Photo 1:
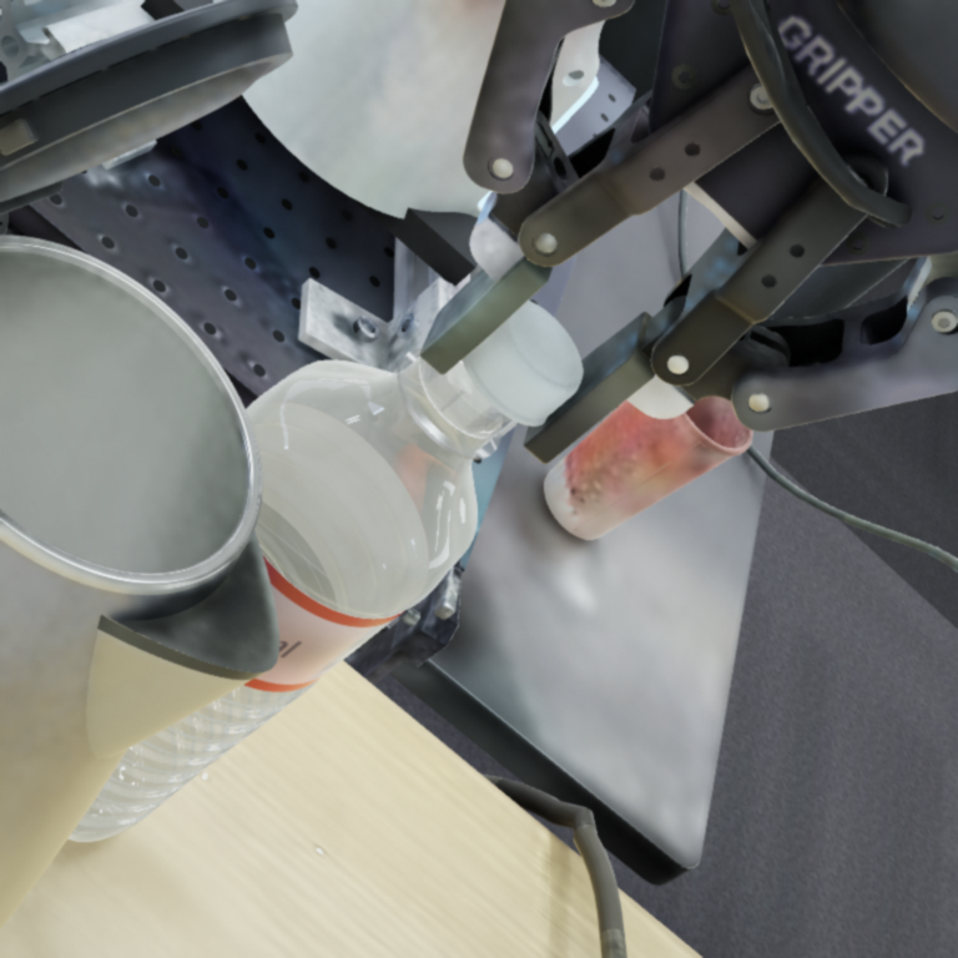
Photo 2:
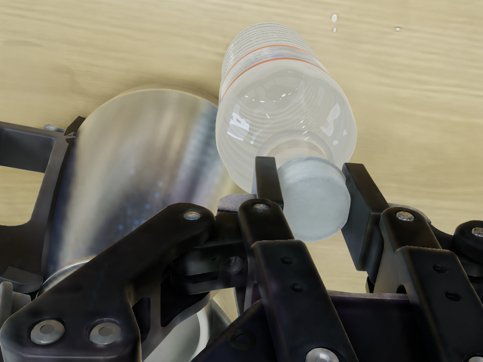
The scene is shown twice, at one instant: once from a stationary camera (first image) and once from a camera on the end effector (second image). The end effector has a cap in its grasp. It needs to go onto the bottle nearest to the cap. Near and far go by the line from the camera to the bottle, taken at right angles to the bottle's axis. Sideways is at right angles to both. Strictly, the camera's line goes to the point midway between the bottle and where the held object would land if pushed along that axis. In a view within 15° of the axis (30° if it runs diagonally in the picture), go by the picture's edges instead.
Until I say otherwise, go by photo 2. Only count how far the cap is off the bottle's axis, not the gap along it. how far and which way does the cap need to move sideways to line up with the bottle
1.9 mm left

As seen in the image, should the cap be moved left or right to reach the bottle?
Left

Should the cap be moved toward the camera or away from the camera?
toward the camera

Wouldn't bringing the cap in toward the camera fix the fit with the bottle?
Yes

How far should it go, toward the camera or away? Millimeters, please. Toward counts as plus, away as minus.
+3.0 mm
